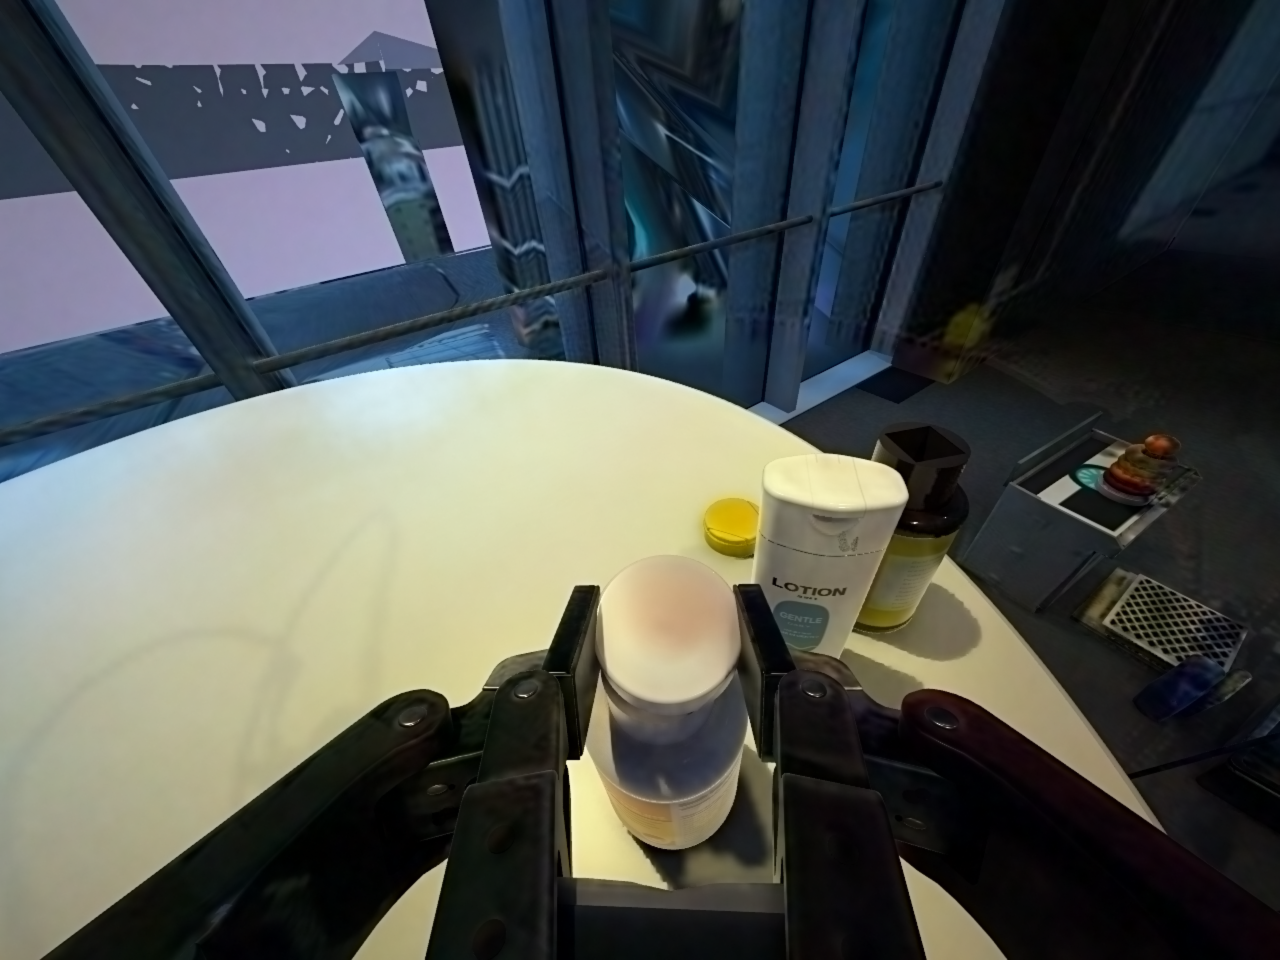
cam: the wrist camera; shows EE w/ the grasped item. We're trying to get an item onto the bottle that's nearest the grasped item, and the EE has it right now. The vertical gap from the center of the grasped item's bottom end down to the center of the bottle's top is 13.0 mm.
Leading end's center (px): (668, 636)
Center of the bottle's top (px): (657, 661)
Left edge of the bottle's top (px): (600, 667)
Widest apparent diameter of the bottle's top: 116 px
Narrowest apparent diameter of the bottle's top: 111 px
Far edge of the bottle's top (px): (653, 611)
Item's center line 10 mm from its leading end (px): (666, 623)
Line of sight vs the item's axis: 19.6 deg
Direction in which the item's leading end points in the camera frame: [0.08, 0.63, 0.77]
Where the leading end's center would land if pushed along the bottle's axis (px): (670, 660)
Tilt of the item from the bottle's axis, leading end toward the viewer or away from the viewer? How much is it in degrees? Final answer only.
Away, 10.8 deg
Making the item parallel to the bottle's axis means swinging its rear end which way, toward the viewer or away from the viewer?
Away
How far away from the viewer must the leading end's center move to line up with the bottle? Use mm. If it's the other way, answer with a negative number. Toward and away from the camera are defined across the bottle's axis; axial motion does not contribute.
-0.1
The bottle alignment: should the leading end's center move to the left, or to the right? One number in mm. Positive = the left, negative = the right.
3.7
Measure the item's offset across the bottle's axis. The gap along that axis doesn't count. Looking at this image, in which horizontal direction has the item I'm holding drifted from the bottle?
To the right.
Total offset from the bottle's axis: 3.7 mm
